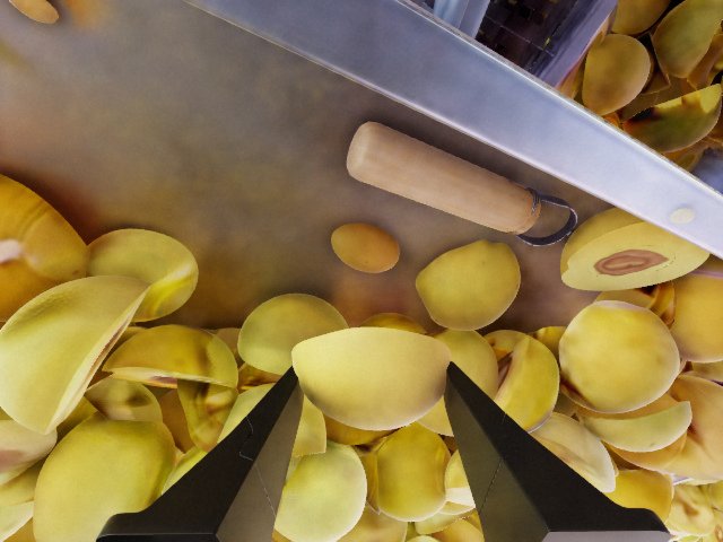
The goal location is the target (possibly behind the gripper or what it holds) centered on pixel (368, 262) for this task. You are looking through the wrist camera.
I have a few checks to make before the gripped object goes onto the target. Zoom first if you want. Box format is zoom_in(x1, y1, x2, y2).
zoom_in(180, 220, 490, 530)
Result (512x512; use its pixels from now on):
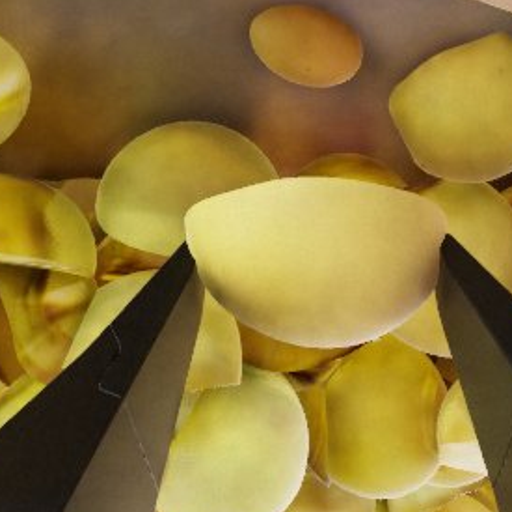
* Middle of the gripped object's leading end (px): (318, 224)
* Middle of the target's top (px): (310, 70)
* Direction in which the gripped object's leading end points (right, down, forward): [-0.04, -0.85, 0.53]
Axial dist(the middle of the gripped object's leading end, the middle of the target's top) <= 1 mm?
No
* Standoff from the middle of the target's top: 53.3 mm
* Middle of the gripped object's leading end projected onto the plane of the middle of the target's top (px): (297, 81)
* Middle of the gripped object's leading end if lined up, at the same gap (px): (335, 214)
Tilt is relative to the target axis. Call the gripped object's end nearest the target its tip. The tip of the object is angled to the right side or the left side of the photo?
It is angled to the right side.
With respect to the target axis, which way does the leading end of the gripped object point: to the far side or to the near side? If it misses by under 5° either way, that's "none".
Near side
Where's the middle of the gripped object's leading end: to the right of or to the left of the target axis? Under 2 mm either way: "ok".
Left
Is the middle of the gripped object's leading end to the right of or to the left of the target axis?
Left
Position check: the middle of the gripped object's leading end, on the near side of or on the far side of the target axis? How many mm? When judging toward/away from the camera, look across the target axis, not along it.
Far side, 4.0 mm
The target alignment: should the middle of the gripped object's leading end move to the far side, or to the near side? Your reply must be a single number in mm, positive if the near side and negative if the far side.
4.0
